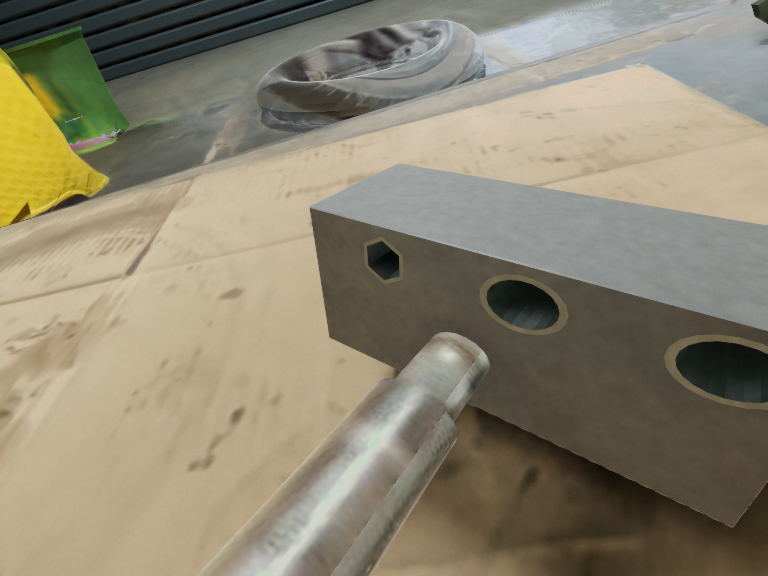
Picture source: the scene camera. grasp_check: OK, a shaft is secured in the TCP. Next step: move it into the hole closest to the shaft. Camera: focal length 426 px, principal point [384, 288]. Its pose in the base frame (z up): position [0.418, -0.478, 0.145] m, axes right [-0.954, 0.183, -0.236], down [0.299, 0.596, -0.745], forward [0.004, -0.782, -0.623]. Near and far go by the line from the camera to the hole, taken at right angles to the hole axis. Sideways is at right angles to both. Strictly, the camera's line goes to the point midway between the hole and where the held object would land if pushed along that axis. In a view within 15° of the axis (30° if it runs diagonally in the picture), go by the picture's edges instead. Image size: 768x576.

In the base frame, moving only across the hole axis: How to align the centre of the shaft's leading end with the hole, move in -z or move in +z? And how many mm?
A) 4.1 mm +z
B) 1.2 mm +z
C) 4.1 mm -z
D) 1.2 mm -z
C

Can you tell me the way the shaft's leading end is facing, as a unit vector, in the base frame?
[-0.69, -0.70, -0.19]

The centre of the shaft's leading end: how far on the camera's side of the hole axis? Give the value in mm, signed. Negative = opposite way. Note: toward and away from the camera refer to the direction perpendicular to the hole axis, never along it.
2.7

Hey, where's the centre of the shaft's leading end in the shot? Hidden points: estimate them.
[460, 352]

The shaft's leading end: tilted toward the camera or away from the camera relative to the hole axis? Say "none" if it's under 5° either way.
none

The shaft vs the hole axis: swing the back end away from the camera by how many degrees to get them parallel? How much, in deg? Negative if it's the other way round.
0

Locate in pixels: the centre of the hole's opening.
[521, 305]

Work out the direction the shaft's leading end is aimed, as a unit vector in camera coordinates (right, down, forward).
[0.58, -0.48, 0.66]

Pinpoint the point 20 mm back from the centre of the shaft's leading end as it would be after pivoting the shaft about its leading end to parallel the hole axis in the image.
[400, 425]

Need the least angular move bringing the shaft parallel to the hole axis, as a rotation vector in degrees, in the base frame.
[1, 0, -1]

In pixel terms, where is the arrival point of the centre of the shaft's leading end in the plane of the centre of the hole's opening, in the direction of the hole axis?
[513, 288]

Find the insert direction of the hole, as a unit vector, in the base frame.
[-0.70, -0.69, -0.20]
